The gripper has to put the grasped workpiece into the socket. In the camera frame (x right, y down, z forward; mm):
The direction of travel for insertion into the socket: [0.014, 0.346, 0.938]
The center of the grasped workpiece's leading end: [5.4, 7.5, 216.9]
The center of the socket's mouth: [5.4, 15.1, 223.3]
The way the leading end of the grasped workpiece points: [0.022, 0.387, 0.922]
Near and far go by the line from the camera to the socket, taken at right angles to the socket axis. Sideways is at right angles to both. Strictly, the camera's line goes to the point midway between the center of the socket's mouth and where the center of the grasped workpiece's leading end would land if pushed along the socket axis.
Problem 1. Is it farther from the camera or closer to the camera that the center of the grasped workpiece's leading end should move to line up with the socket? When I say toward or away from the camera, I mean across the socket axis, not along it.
closer
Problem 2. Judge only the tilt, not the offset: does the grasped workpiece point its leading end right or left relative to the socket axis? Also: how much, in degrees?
right, 0.5 degrees
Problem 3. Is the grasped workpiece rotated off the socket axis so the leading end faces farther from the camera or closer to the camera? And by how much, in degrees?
closer, 2.5 degrees
